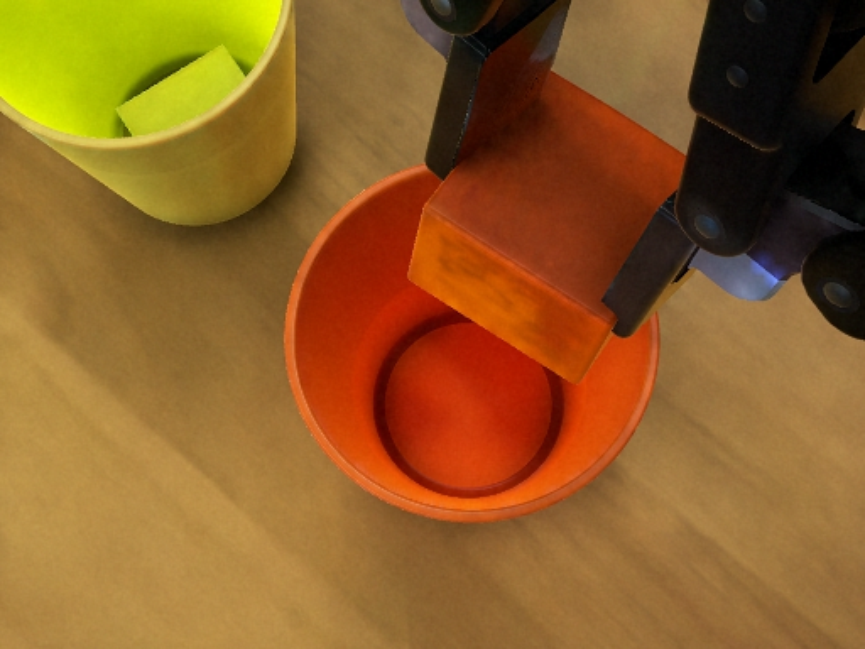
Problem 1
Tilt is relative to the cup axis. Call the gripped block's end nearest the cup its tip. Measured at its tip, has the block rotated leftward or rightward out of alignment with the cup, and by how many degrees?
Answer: Leftward, 7°
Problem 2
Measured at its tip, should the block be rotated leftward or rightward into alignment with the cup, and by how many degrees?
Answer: Rightward, 7°
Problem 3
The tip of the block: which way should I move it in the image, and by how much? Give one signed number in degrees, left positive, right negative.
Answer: -7°
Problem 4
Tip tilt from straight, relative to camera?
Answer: 11° toward the camera.
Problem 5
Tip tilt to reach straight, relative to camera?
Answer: 11° away from the camera.
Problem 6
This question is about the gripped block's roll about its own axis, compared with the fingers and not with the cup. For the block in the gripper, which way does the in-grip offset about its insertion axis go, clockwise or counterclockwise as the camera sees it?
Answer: counterclockwise
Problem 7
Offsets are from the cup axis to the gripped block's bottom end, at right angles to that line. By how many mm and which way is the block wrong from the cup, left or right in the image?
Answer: 11.7 mm right
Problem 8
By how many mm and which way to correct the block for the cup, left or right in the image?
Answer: 11.7 mm left
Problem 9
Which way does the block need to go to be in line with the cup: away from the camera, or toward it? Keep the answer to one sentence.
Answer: It needs to go toward the camera.
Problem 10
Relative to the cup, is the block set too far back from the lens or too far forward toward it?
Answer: Too far back from the lens, 9.0 mm.
